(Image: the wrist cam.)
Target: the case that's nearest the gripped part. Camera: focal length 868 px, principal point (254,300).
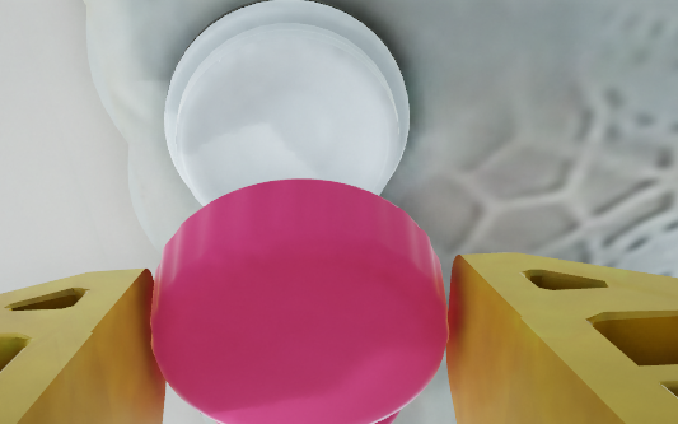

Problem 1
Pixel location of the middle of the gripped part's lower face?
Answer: (297,291)
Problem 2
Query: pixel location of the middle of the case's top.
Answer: (286,147)
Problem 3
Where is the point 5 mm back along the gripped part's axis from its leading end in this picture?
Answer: (298,328)
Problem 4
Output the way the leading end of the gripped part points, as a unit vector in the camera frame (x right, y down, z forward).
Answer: [0.01, -0.70, 0.71]
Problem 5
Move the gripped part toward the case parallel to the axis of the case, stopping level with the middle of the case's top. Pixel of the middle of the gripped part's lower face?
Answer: (293,185)
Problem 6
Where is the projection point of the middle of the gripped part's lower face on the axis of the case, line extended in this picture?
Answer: (289,250)
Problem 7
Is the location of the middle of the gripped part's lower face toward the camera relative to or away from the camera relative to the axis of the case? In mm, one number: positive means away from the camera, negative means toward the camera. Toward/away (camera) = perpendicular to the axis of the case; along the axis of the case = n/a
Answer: 5.0
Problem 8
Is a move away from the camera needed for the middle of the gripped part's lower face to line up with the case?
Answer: No
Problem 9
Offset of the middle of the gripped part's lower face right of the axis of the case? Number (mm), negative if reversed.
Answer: 0.6
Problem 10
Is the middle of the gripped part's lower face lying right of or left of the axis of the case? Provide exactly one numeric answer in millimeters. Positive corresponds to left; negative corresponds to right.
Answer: -0.6
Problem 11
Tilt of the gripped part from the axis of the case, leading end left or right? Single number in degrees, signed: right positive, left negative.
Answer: 0
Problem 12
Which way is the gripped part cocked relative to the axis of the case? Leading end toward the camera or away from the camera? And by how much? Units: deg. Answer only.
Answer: Toward, 8 degrees
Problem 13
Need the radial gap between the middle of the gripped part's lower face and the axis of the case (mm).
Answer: 5.0 mm
